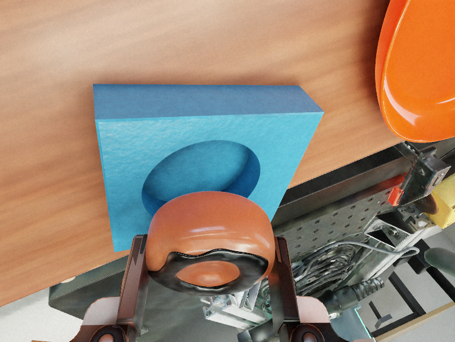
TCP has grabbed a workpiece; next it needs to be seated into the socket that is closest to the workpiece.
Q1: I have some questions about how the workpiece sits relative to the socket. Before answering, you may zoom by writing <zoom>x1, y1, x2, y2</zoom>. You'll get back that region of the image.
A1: <zoom>60, 70, 290, 300</zoom>
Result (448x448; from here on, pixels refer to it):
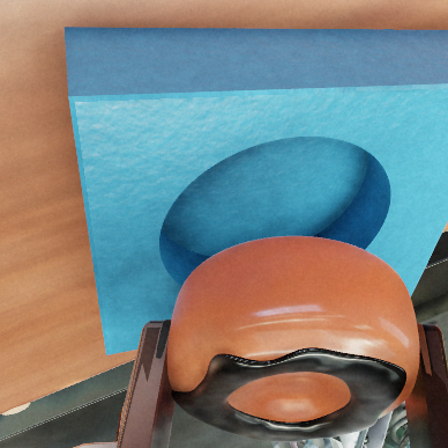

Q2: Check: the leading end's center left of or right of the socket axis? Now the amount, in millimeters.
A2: 3.4 mm left

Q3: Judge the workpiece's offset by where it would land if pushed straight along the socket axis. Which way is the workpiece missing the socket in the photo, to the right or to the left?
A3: It's missing it to the left.
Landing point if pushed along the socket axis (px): (280, 262)
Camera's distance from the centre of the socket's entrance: 14.6 cm
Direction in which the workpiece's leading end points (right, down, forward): [-0.03, -0.72, 0.70]
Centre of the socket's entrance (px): (281, 229)
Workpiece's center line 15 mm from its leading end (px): (294, 357)
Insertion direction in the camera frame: [-0.33, -0.69, 0.64]
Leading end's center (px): (295, 304)

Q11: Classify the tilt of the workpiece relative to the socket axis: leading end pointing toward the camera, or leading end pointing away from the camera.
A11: Away
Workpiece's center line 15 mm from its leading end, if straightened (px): (313, 355)

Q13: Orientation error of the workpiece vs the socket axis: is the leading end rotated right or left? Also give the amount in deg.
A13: 17° right

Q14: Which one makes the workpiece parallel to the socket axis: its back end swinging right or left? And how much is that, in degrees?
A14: 17° right

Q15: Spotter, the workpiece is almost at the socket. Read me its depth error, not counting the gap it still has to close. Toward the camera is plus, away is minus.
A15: -13.1 mm

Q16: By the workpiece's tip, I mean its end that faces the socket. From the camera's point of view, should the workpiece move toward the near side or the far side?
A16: Toward the near side.
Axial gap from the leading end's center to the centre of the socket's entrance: 14.4 mm
